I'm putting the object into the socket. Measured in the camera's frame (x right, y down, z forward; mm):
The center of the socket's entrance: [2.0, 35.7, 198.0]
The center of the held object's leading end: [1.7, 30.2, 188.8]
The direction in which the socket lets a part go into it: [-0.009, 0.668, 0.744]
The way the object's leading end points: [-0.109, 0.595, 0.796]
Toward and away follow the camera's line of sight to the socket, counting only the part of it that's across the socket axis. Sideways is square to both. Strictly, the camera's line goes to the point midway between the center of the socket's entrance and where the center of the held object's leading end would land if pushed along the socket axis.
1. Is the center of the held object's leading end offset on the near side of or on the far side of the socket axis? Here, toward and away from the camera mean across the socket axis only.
near side
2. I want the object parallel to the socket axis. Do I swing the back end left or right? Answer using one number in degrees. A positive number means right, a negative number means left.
-6
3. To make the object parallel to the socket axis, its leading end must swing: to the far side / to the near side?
near side
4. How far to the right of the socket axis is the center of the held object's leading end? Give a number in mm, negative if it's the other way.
0
